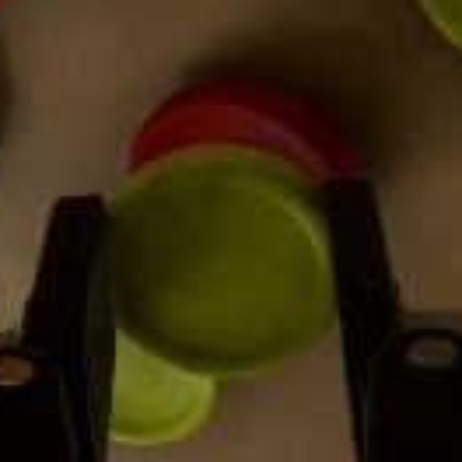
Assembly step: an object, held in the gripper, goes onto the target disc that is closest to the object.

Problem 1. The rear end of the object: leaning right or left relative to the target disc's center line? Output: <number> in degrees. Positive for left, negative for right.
-13

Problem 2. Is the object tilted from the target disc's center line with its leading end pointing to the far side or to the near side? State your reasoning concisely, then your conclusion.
Leading end at (220, 250)
10 mm back along its center line: (221, 293)
If it were straight, that would be at (198, 296)
The difference has a component of 10.4 px to the near side
At about 6.34 px/mm, that's 10.4 / 6.34 = 1.6 mm
Its rear end leans asin(1.6 / 10) = 9° that way, so its leading end points to the far side
Answer: Far side

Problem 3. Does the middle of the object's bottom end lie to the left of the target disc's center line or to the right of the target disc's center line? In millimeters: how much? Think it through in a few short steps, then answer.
Leading end at (220, 250), target disc at (236, 197)
Gap along the axis ≈ 12.2 mm
Pushed straight on, it lands at (243, 200)
Its miss has a component of 7.1 px right
Scale that way ≈ 7.46 px/mm
Offset = 7.1 / 7.46 = 1.0 mm
Answer: Right, 1.0 mm

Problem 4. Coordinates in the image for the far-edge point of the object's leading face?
(179, 349)

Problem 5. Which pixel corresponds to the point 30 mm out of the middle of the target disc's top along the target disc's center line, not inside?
(173, 331)

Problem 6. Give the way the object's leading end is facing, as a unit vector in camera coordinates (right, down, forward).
[0.08, -0.32, 0.94]

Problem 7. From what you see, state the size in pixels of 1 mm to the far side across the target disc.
6.0

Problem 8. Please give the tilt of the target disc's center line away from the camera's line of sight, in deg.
36°
